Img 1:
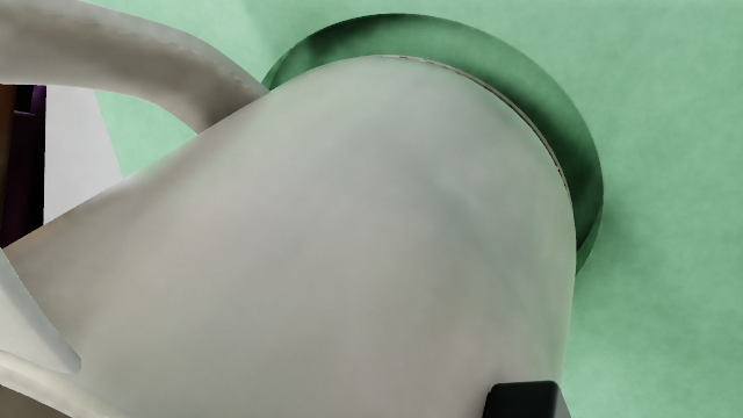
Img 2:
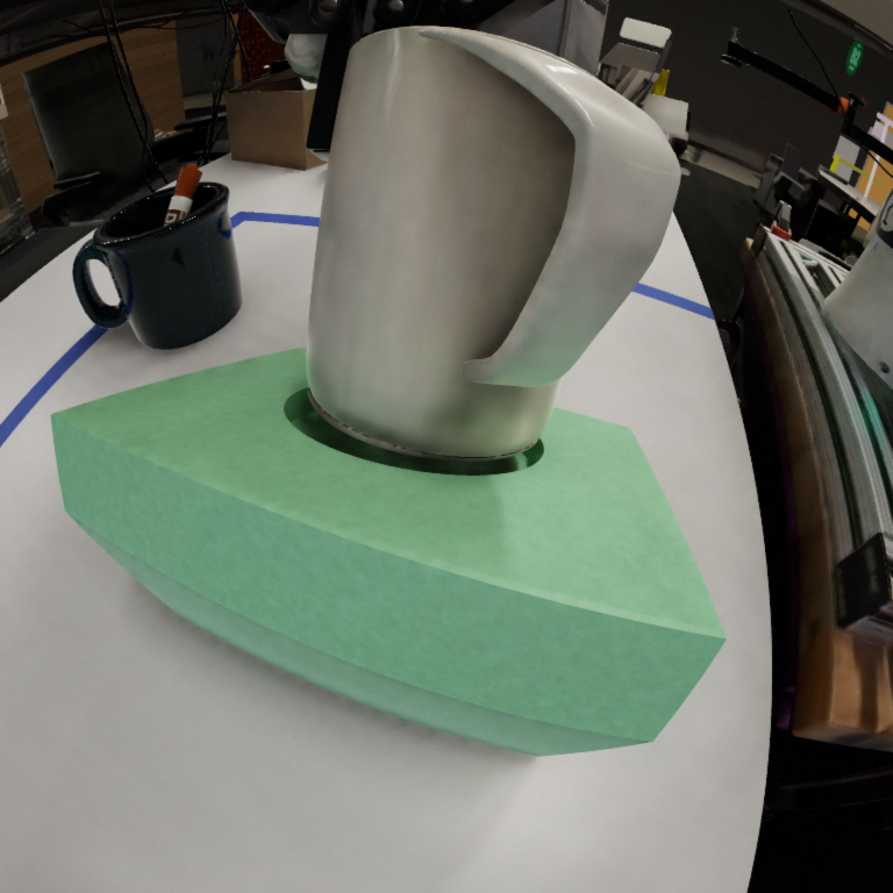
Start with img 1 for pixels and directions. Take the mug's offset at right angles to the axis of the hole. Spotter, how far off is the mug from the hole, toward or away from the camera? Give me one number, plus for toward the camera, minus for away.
-4.5 mm

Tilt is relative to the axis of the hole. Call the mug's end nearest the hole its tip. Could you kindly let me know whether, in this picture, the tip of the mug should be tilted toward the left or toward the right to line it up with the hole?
The tip should be tilted toward the left.

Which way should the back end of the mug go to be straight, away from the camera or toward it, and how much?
Away from the camera, 5 degrees.

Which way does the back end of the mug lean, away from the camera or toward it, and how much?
Toward the camera, 5 degrees.
